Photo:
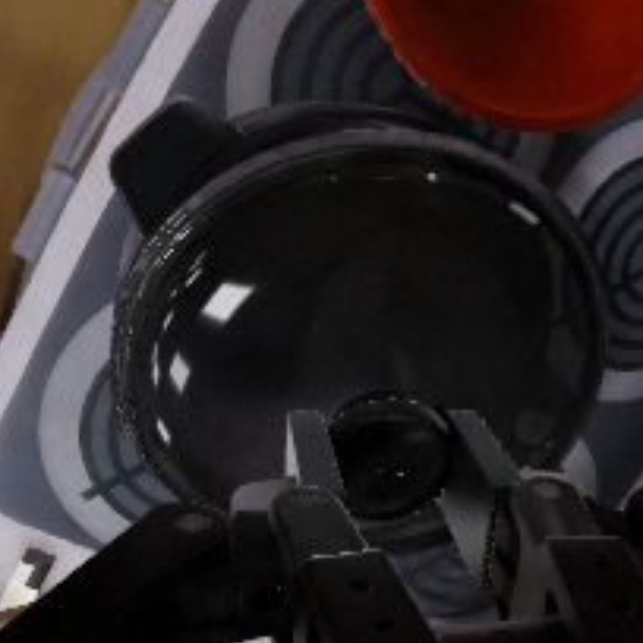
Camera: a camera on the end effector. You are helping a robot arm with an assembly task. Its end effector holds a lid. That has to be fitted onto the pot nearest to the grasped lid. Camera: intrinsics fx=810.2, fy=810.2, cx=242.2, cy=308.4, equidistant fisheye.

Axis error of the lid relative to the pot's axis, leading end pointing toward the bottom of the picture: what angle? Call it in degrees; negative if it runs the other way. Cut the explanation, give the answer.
-12
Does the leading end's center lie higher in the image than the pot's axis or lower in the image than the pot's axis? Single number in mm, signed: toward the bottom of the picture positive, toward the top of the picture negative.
-1.0
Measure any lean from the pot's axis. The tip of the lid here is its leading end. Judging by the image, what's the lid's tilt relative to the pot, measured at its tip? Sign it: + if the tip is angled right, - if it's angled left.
10°
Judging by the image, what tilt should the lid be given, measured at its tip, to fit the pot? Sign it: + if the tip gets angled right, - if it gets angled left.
-10°
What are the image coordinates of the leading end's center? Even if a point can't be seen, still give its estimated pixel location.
[366, 369]
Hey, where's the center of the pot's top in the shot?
[346, 343]
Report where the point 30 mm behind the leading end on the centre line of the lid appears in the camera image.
[384, 454]
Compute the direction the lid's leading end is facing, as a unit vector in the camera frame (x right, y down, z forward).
[0.00, -0.53, 0.85]
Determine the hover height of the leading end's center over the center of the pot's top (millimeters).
18.9 mm
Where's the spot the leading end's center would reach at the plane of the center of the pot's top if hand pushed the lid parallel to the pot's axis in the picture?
[343, 340]
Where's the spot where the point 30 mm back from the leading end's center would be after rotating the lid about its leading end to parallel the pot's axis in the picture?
[412, 428]
